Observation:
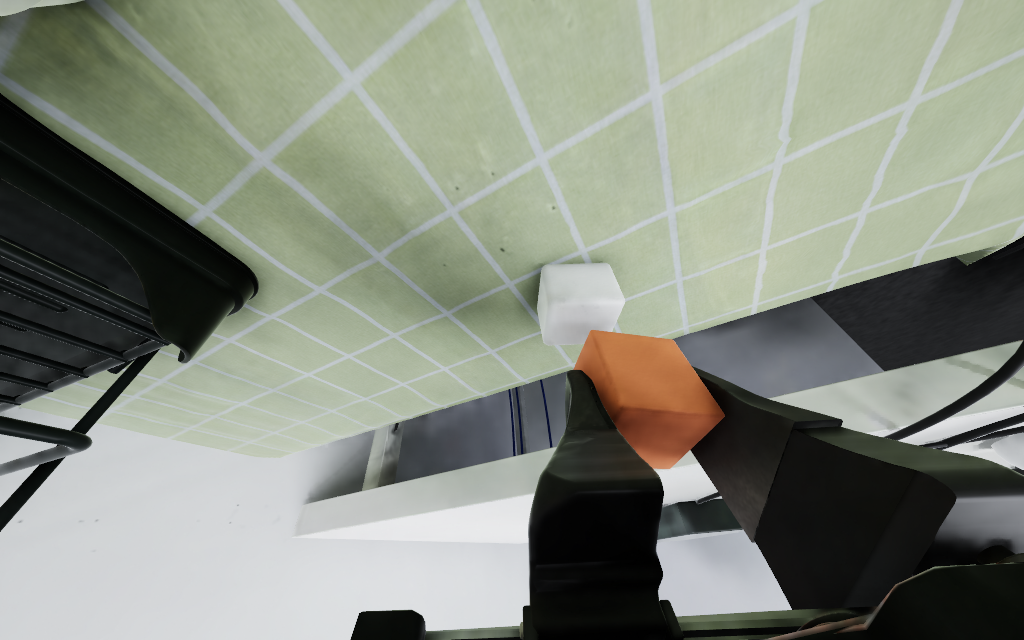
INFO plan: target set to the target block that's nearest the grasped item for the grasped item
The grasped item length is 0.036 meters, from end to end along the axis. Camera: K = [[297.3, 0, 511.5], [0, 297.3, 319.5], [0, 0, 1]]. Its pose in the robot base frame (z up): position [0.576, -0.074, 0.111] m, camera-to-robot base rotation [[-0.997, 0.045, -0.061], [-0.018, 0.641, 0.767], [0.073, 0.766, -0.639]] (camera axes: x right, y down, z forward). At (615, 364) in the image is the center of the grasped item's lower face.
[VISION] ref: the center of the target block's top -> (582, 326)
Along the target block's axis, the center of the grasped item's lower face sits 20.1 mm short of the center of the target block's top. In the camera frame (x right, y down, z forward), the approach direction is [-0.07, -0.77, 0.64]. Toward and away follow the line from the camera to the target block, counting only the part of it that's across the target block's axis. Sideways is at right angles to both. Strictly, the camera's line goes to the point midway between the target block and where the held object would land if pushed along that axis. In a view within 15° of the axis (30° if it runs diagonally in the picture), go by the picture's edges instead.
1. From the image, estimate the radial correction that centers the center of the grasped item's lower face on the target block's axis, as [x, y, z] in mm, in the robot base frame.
[10.0, -1.1, 0.0]
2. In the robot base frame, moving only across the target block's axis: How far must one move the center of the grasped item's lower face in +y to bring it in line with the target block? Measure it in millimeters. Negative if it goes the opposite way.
-1
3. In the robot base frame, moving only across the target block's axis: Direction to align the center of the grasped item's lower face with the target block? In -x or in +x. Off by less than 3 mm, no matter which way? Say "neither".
+x
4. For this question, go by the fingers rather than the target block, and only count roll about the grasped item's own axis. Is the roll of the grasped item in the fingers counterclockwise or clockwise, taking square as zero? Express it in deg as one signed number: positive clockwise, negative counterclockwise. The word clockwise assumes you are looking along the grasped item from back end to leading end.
12
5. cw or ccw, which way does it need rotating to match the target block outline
ccw
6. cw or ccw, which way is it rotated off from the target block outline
cw
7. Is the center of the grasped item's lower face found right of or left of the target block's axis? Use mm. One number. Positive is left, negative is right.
-9
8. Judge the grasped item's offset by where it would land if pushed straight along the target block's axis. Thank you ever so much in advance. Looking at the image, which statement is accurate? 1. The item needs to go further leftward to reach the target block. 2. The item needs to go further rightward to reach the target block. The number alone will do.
1
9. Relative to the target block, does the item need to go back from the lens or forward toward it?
Forward toward the lens, 5 mm.
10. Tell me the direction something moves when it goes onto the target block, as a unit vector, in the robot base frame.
[0.00, 0.00, -1.00]
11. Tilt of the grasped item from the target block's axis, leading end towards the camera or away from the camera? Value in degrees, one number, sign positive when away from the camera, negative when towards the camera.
12
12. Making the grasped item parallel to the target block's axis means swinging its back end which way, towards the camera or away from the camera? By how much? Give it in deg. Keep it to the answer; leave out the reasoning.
away, 12 deg
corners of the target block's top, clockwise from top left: (551, 305), (627, 302), (607, 344), (544, 347)
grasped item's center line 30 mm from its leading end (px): (642, 427)
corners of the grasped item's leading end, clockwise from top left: (590, 328), (673, 338), (636, 393), (564, 387)
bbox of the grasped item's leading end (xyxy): [564, 328, 673, 393]
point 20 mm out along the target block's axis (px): (593, 363)
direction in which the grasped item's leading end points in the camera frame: [-0.03, -0.62, 0.79]
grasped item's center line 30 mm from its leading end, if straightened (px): (640, 435)
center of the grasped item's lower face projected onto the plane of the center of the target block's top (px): (602, 327)
